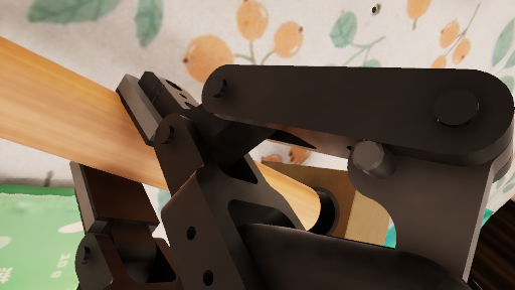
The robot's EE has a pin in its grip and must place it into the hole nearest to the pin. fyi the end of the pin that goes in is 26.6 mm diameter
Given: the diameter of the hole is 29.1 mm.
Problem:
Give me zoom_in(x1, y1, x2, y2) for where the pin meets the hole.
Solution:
zoom_in(250, 160, 360, 270)
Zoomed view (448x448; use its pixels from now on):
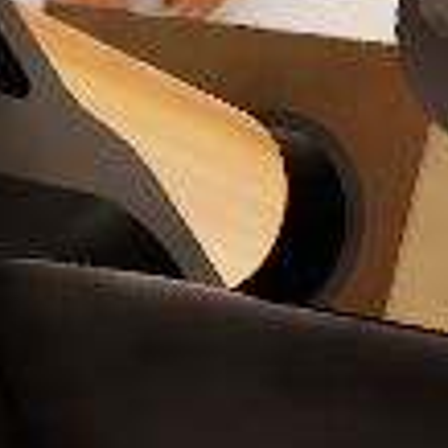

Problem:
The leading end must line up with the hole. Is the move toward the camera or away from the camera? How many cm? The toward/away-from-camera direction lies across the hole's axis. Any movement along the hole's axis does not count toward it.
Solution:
toward, 0.01 cm

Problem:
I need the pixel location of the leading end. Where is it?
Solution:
[210, 201]

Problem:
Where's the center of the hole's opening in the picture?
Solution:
[256, 223]

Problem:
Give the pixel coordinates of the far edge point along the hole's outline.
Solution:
[182, 193]

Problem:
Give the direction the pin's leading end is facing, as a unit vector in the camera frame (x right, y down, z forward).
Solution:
[0.69, 0.37, 0.62]

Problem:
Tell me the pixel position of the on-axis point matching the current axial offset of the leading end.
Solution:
[209, 204]

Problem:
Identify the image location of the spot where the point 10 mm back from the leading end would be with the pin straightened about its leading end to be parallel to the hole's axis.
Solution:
[167, 184]

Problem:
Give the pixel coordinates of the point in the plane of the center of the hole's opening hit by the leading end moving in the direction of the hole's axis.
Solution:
[256, 220]
